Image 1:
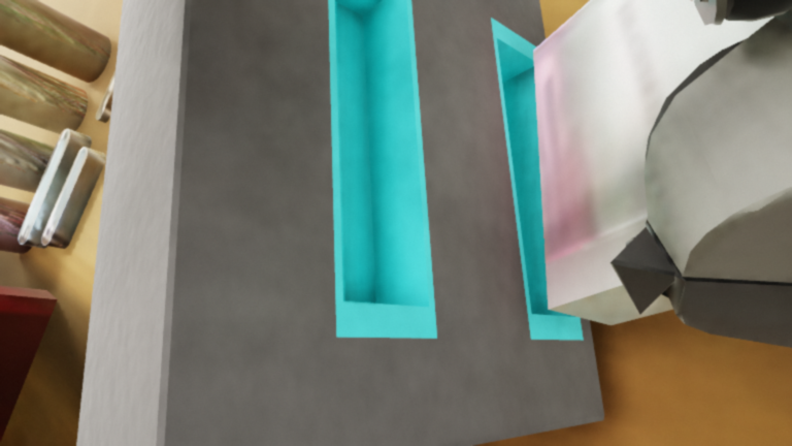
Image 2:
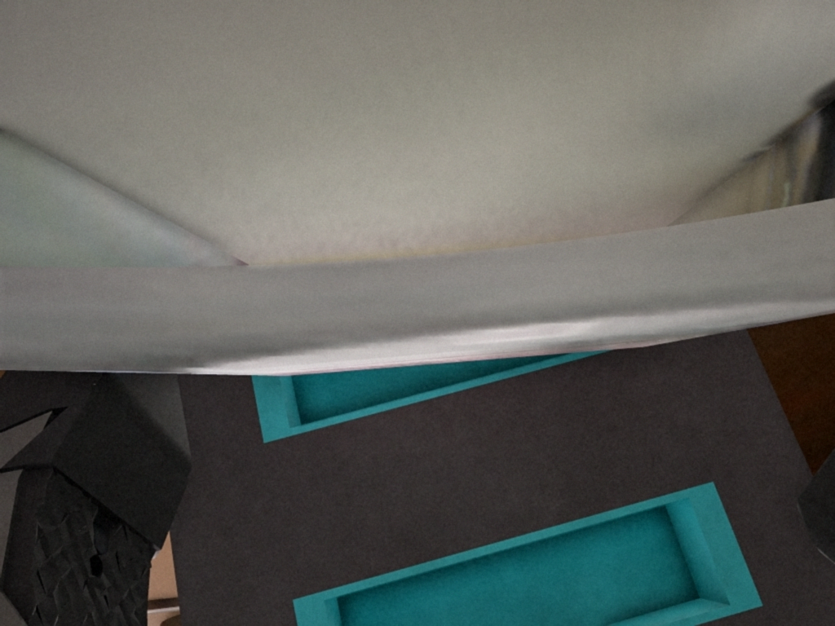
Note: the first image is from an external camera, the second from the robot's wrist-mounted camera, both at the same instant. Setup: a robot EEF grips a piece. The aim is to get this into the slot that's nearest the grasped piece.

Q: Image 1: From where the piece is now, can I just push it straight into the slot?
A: No. Tilt the piece's rear end 9° down in the image and 10° farther from the camera, pivoting on its leading end. Twist it 11° counterclockwise, as seen from its rear end. Shift the piece 3.4 mm up in the image and 1.0 mm closer to the camera. Then push it straight in.
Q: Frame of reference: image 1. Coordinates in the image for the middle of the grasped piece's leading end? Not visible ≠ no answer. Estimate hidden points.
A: (568, 176)
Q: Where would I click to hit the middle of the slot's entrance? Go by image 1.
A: (535, 173)
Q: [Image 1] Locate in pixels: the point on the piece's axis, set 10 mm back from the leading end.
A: (601, 158)
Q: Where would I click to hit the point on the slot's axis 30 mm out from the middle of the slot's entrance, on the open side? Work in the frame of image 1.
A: (654, 130)
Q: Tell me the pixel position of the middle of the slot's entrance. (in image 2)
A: (448, 338)
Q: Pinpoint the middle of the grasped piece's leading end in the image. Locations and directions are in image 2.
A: (459, 313)
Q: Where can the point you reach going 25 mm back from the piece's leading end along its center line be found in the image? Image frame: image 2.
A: (461, 298)
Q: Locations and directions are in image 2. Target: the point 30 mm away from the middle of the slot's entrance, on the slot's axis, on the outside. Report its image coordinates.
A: (450, 286)
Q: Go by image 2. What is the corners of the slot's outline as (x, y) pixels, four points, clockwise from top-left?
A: (271, 338), (595, 255), (627, 338), (289, 428)
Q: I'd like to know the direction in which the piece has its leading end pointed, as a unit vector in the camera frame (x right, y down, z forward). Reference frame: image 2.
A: [0.04, 0.10, 0.99]
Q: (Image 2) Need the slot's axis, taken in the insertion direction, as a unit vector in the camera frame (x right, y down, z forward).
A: [0.03, 0.32, 0.95]
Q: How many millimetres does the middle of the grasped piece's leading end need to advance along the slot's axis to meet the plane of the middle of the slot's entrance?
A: 7.7 mm
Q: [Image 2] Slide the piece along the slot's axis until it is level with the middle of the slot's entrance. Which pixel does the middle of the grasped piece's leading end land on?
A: (458, 325)
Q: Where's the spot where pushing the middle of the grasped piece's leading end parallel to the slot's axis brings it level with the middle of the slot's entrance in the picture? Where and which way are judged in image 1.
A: (541, 185)
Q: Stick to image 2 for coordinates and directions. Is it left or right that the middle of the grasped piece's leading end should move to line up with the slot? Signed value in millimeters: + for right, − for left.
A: -1.9
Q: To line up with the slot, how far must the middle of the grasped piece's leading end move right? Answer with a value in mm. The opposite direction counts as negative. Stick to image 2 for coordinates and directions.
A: -1.9
